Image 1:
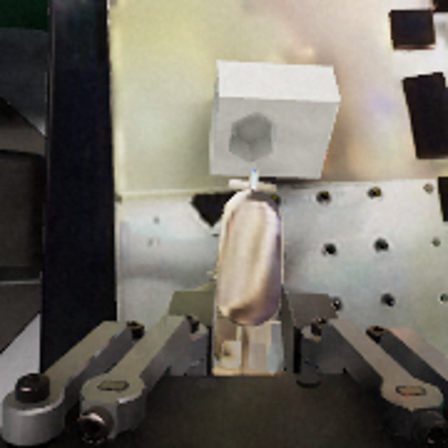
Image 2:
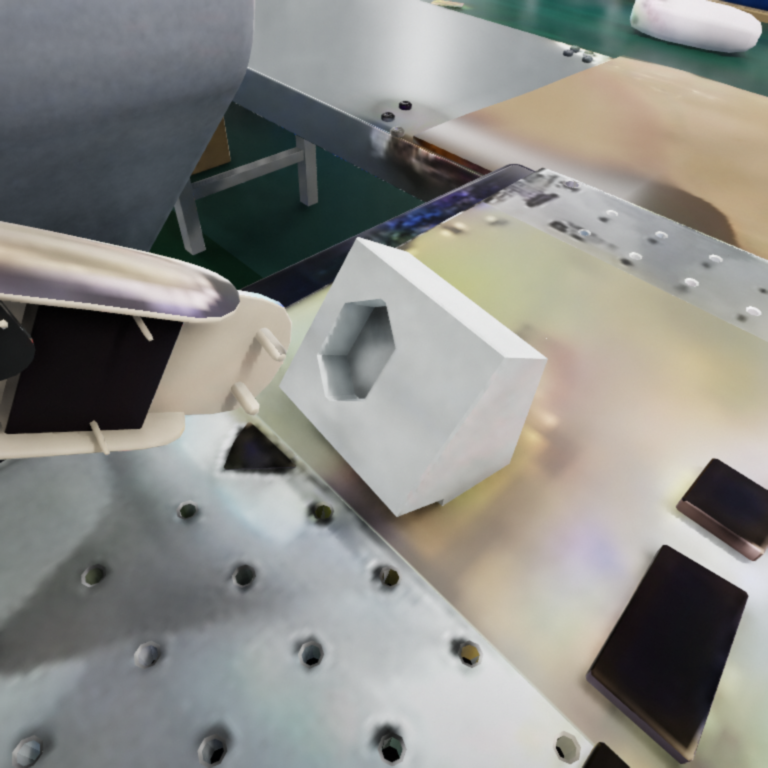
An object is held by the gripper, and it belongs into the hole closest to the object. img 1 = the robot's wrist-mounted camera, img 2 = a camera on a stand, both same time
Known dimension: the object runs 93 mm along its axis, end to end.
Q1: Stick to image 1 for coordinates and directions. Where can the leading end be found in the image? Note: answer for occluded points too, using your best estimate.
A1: x=251, y=180
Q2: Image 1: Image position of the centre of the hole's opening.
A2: x=252, y=138
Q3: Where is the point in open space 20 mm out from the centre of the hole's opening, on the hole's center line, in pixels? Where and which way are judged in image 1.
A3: x=256, y=173
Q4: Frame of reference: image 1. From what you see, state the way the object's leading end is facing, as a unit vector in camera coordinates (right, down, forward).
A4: [0.04, -0.68, 0.73]
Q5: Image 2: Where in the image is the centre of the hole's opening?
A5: x=354, y=351
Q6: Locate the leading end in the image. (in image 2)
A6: x=281, y=360
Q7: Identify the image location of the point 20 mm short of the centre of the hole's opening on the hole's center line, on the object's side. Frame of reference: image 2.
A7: x=294, y=349
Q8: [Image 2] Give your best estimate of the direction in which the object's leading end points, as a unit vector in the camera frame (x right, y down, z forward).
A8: [0.66, 0.02, 0.75]
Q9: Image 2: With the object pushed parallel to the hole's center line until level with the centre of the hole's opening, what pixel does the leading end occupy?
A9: x=343, y=361
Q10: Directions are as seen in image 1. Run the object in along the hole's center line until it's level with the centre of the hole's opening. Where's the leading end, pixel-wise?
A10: x=248, y=144
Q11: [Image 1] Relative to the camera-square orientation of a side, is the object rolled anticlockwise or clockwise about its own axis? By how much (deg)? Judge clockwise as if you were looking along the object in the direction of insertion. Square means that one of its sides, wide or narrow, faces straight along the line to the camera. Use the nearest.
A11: clockwise, 4.5°
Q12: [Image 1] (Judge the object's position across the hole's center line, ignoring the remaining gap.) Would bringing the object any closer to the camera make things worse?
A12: No
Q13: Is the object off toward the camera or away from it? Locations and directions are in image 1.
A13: away
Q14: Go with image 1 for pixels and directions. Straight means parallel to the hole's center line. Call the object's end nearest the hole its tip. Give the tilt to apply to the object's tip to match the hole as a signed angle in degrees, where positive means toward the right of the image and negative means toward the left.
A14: -5.8°
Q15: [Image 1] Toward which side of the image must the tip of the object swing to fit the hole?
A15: Left
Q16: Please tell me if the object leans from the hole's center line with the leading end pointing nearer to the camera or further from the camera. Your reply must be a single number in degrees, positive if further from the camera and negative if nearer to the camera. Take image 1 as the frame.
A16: 0.0
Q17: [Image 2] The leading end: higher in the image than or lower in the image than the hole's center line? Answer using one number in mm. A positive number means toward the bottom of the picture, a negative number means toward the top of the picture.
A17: 2.3
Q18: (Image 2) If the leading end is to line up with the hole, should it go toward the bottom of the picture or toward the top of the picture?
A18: up
